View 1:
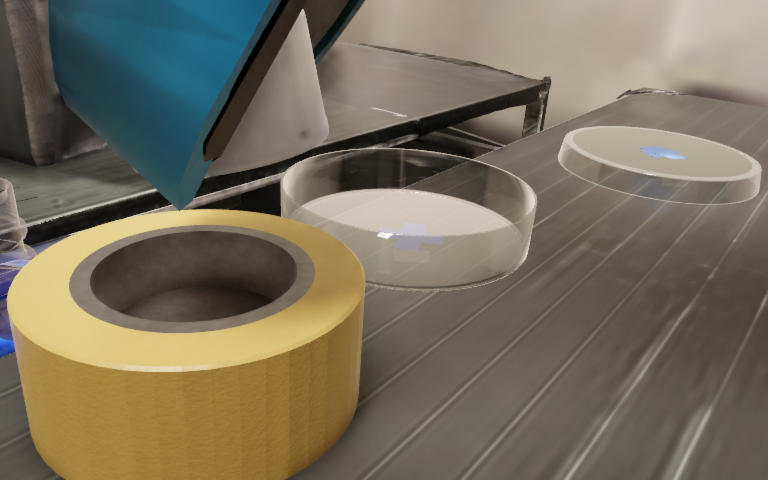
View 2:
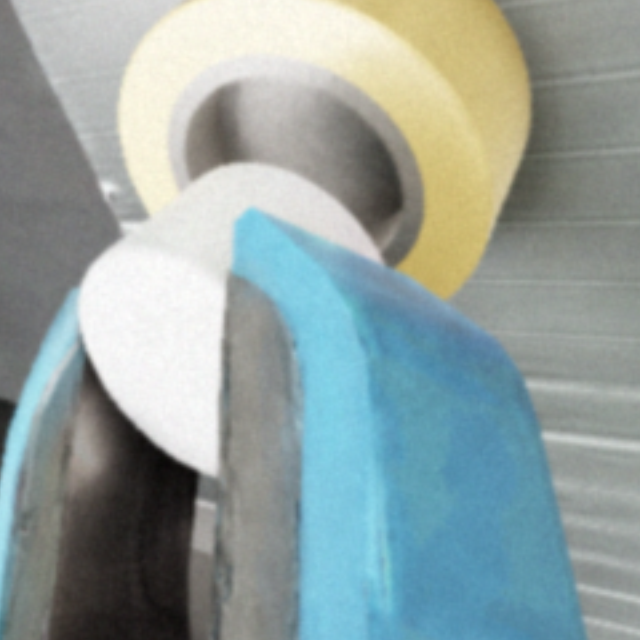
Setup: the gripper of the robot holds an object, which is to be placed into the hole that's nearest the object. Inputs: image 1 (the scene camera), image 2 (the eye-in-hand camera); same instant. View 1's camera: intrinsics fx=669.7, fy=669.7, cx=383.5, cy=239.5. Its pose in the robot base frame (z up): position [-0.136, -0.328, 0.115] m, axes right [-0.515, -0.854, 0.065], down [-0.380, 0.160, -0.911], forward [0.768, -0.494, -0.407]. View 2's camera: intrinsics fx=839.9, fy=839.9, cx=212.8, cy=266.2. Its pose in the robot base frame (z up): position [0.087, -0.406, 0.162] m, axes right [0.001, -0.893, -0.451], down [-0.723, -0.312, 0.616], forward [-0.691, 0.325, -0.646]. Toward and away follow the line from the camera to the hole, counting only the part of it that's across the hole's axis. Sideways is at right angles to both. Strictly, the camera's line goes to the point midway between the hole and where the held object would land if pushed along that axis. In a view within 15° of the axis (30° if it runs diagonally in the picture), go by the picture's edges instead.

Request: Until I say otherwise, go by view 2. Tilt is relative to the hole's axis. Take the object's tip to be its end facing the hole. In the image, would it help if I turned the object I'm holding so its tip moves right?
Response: No

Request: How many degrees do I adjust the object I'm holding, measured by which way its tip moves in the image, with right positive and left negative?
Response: -11°

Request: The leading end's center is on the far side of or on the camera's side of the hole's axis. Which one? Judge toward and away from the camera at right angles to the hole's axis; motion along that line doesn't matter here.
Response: Camera's side

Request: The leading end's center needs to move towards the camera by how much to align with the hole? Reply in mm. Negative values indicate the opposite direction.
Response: -5.2

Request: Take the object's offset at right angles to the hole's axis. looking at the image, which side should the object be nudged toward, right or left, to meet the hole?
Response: left

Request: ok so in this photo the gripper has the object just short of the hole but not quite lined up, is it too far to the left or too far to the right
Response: too far to the right

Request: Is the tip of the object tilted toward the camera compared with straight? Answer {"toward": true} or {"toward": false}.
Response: {"toward": false}

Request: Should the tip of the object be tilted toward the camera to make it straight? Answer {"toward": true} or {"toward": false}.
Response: {"toward": true}
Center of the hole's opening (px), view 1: x=197, y=270
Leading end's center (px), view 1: x=233, y=146
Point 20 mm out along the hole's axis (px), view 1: x=192, y=182
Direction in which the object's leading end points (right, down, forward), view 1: [0.13, 0.91, 0.40]
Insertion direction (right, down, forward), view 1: [-0.07, 0.91, 0.41]
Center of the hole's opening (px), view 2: x=288, y=182
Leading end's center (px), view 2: x=278, y=281
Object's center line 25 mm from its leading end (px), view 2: x=181, y=370
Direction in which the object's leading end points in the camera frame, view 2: [0.58, -0.48, 0.66]
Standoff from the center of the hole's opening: 26.1 mm
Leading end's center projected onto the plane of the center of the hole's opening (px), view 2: x=337, y=188
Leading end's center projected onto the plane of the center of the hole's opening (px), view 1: x=236, y=259

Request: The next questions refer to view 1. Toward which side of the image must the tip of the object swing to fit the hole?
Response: Left

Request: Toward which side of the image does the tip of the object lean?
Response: Right

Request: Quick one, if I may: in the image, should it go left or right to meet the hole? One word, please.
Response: left

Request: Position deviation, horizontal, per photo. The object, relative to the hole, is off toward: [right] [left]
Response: Right
